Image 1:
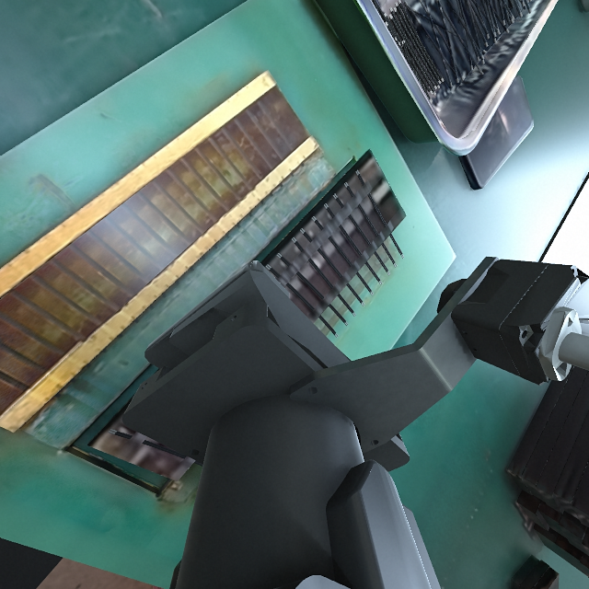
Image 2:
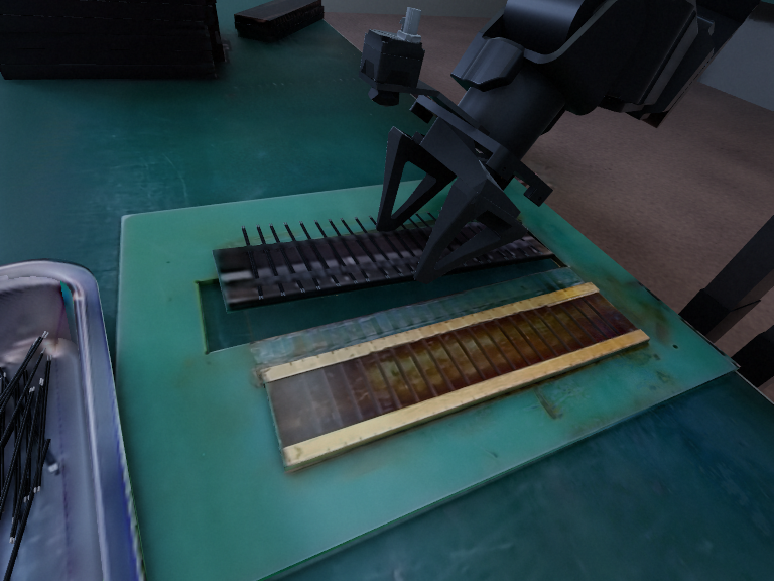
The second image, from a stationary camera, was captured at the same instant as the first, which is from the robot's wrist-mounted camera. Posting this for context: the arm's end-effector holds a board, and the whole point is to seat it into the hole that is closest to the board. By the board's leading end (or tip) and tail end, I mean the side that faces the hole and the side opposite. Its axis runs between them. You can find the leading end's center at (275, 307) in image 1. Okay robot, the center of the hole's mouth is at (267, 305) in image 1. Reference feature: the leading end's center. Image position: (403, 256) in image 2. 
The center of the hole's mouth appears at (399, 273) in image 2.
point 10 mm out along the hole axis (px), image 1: (272, 306)
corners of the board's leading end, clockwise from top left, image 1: (367, 149), (404, 216), (177, 478), (88, 442)
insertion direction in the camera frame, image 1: [-0.44, -0.07, 0.89]
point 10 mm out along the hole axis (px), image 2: (400, 264)
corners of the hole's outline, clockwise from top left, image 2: (197, 281), (520, 222), (566, 266), (207, 353)
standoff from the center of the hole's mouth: 18.7 mm
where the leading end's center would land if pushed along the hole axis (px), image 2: (400, 273)
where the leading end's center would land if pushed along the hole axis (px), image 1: (267, 305)
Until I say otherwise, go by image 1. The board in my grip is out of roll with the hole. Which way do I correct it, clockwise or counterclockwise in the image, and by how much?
Clockwise, by 2°.
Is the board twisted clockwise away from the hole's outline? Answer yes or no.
No
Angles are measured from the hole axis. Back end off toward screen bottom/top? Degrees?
Toward screen bottom, 7°
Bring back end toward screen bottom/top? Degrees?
Toward screen top, 7°
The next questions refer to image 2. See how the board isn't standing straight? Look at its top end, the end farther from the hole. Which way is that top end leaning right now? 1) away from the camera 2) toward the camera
1
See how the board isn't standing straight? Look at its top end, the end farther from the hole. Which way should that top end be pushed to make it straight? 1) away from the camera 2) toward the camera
2
